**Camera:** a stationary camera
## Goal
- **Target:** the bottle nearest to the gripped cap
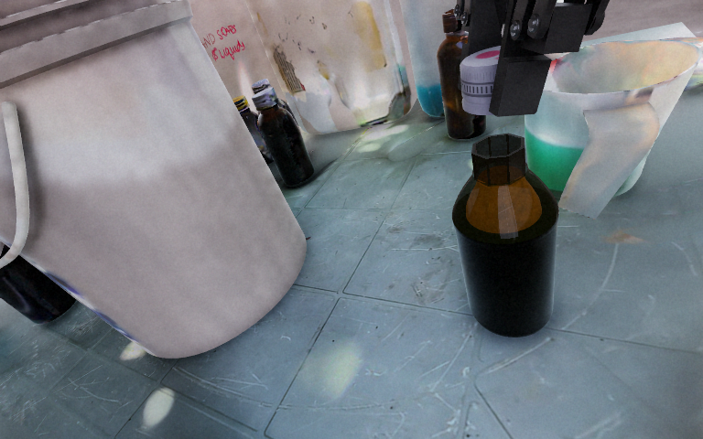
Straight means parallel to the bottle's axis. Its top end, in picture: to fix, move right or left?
left

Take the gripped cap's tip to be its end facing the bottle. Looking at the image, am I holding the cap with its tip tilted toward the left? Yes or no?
Yes

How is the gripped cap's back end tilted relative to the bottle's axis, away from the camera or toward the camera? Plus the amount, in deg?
Away, 1 degree

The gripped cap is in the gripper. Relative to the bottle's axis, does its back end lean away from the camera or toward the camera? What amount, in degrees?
Away, 1 degree
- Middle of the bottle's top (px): (497, 145)
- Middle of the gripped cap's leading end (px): (498, 100)
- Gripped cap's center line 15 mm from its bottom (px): (497, 63)
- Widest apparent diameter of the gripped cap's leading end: 76 px
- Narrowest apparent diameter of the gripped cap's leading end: 25 px
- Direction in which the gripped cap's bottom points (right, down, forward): [0.27, 0.79, 0.56]
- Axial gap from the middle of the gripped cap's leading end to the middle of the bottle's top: 20 mm
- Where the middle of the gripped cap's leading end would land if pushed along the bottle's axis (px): (501, 144)
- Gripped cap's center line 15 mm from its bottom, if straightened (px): (496, 64)
